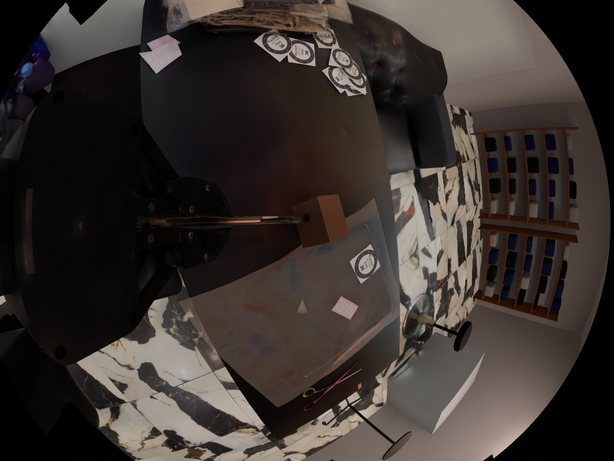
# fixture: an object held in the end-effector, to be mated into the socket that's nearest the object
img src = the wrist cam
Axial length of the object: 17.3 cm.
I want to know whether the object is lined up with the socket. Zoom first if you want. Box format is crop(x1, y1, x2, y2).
crop(240, 160, 340, 260)
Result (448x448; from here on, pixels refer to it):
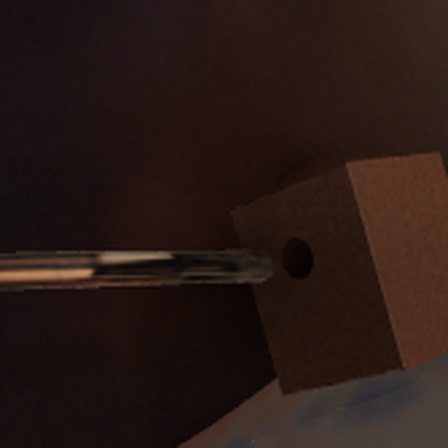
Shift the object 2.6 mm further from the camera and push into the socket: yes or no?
No. That move goes the wrong way. Tilt the object's tail end 9 deg toward the bottom of the picture and 7 deg nearer to the camera, pivoting on its leading end. Shift the object 2.6 mm nearer to the camera. Then push it straight in.
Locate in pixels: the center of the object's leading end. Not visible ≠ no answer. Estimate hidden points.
x=268, y=265
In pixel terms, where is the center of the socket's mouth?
x=297, y=258
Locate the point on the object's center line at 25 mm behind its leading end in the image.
x=186, y=267
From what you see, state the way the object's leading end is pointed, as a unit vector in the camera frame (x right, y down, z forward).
[0.76, -0.05, 0.65]
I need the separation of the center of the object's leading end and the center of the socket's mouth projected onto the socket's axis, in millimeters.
8.4
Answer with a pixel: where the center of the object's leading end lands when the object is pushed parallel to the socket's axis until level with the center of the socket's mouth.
x=290, y=260
